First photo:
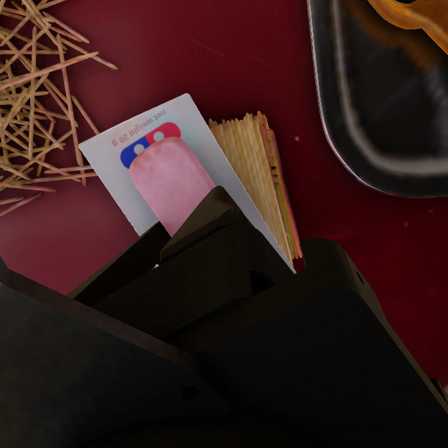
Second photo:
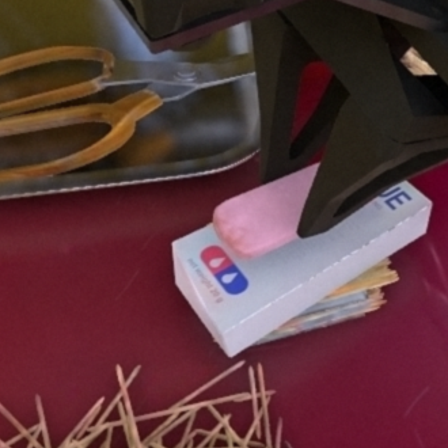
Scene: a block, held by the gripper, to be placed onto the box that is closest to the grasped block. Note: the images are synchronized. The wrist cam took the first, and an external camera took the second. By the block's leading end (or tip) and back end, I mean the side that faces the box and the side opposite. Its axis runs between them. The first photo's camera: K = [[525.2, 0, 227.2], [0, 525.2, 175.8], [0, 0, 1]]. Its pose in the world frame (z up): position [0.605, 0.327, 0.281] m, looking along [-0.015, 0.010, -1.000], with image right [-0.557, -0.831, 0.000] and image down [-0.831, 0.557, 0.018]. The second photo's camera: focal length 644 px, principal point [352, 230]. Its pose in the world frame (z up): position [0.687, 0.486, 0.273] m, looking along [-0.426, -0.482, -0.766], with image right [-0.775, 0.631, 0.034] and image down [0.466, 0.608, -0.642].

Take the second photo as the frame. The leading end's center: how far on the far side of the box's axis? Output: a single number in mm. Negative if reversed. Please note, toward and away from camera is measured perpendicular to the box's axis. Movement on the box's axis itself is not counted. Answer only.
+1
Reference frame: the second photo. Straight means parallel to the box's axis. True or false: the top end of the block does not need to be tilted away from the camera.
False
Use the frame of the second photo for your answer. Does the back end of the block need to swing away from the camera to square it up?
Yes
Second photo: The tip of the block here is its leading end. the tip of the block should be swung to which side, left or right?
right
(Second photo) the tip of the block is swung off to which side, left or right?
left
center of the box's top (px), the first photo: [201, 222]
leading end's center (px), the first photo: [202, 219]
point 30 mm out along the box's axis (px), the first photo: [197, 231]
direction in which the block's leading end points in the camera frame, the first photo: [0.13, -0.25, 0.96]
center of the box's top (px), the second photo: [301, 225]
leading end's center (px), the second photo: [294, 209]
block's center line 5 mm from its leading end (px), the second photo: [297, 201]
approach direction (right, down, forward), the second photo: [-0.03, 0.64, 0.77]
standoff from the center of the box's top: 10 mm
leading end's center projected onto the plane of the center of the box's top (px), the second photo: [295, 224]
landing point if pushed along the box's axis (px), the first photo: [203, 216]
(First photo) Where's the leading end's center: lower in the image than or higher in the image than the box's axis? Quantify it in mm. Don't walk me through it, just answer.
higher, 2 mm
